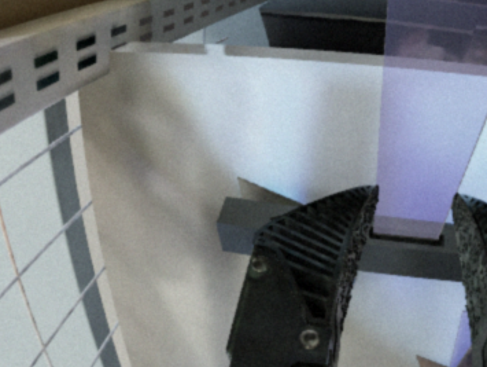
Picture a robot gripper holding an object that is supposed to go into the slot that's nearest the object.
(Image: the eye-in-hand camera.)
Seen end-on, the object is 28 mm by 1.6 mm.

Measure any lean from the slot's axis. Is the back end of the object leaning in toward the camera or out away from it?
toward

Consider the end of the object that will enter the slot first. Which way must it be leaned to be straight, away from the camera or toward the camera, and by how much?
Toward the camera, 19°

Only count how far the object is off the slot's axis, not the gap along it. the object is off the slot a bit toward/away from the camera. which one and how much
toward, 1.6 mm

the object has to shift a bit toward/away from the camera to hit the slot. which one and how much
away, 1.6 mm
